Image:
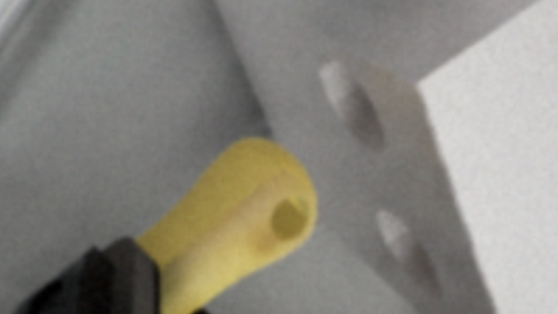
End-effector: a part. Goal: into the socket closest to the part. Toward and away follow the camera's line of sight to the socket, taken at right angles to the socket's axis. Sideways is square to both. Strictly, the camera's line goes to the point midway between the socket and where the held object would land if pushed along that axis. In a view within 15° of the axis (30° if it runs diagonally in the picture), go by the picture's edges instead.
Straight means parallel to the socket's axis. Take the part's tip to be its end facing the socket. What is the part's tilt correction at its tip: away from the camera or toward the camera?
The tip needs 5° away from the camera.
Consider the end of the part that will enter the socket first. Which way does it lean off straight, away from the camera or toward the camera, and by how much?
Toward the camera, 5°
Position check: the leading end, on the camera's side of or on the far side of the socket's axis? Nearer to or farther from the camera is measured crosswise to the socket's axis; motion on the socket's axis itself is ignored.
camera's side
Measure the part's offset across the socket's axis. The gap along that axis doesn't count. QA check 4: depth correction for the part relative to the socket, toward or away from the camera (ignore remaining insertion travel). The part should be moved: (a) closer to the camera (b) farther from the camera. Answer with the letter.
b
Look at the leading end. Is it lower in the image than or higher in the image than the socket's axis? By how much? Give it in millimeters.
4.4 mm lower
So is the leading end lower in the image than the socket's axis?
yes
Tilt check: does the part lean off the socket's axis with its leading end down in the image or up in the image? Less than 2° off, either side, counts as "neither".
up
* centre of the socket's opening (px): x=350, y=104
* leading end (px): x=300, y=164
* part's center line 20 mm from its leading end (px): x=217, y=232
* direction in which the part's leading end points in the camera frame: [0.77, -0.56, 0.30]
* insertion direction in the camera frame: [0.81, -0.46, 0.36]
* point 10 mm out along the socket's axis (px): x=313, y=128
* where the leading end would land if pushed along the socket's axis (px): x=378, y=110
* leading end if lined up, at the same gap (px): x=276, y=153
